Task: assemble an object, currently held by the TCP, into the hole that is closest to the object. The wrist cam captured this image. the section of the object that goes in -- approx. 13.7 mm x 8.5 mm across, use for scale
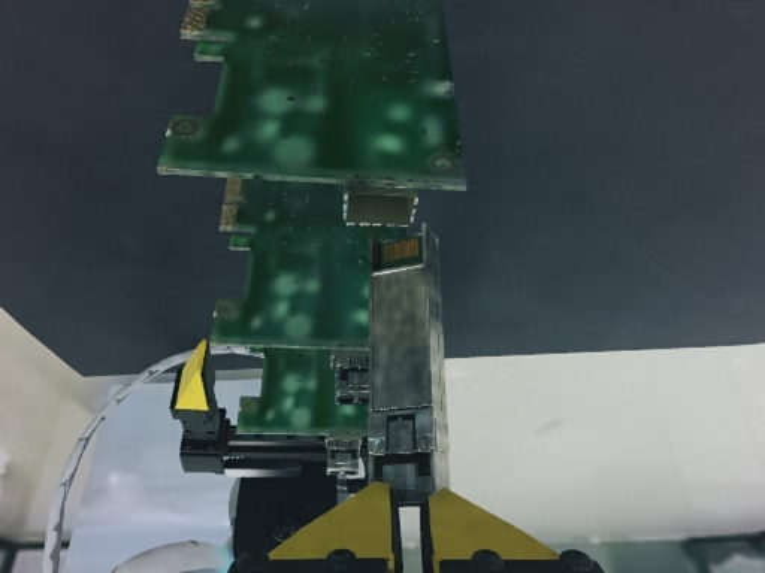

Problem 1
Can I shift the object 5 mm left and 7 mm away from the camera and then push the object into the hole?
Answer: No. That move goes the wrong way. Tilt the object's tail end 11° towards the camera, pivoting on its leading end. Roll it 30° clockwise, as seen from its tail end. Move the object 5 mm left and 7 mm towards the camera. Then guide it straight in.
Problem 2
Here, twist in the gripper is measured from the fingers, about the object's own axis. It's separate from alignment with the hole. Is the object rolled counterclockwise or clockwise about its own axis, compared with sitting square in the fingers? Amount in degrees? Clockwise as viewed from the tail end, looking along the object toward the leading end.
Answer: counterclockwise, 23°
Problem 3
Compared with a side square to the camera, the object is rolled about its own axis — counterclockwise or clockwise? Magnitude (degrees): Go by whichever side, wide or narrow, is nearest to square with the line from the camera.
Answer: counterclockwise, 21°
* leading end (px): (403, 233)
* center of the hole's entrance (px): (379, 209)
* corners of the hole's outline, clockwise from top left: (348, 192), (415, 196), (409, 225), (345, 222)
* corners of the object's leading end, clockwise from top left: (367, 231), (425, 219), (438, 235), (382, 246)
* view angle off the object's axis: 63°
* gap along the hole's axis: 1 mm
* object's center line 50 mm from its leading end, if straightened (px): (414, 456)
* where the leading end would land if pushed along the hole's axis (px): (403, 229)
